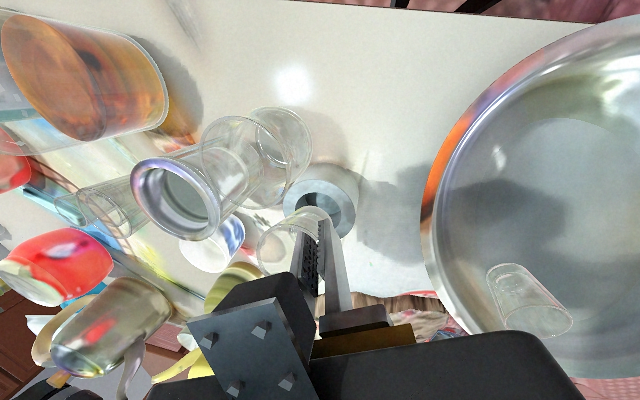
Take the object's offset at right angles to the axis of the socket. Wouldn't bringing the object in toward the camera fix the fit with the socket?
Yes
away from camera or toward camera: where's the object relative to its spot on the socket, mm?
away from camera, 2.3 mm
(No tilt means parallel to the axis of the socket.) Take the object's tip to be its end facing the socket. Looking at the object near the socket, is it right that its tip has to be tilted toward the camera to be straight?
Yes
